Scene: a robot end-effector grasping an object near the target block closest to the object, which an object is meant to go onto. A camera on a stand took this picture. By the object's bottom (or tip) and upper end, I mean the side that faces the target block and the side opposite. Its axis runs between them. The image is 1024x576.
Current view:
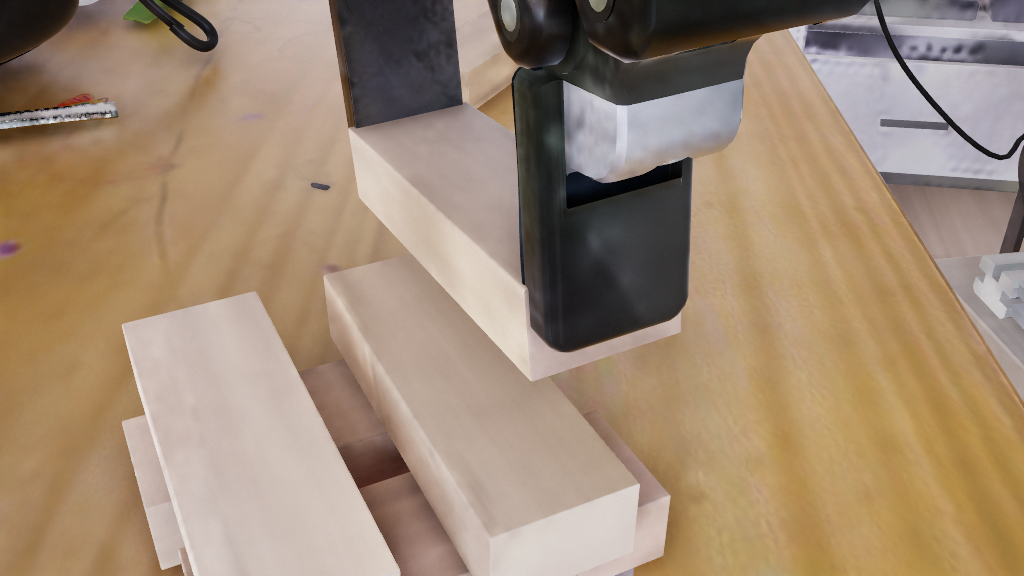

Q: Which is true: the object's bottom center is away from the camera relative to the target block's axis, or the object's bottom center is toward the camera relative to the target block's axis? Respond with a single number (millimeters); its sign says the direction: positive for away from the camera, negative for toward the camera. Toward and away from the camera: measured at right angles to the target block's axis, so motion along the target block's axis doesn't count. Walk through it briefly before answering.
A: Bottom at [496, 255], target block at [460, 365]
Gap along the axis ≈ 15.4 mm
Pushed straight on, it lands at [496, 328]
Its miss has a component of 35.3 px away from the camera
Scale that way ≈ 3.44 px/mm
Offset = 35.3 / 3.44 = 10.3 mm
Final answer: 10.3
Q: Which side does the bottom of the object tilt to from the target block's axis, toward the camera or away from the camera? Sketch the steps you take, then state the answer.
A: Bottom at [496, 255]
10 mm back along its center line: [491, 201]
If it were straight, that would be at [495, 203]
The difference has a component of 2.5 px away from the camera
At about 2.92 px/mm, that's 2.5 / 2.92 = 0.9 mm
Its upper end leans asin(0.9 / 10) = 5° that way, so its bottom points toward the camera
Final answer: toward
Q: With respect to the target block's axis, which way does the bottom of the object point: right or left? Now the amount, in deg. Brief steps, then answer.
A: Bottom at [496, 255]
10 mm back along its center line: [491, 201]
If it were straight, that would be at [495, 203]
The difference has a component of 4.3 px left
At about 6.06 px/mm, that's 4.3 / 6.06 = 0.7 mm
Its upper end leans asin(0.7 / 10) = 4° that way, so its bottom points right
Final answer: right, 4°
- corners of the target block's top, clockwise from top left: [320, 274], [441, 244], [643, 484], [488, 541]
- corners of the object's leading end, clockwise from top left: [358, 198], [472, 169], [682, 332], [531, 383]
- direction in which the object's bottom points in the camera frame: [0.07, 0.87, 0.48]
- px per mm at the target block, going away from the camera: 3.6
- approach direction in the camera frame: [0.00, 0.83, 0.55]
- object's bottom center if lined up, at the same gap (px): [457, 289]
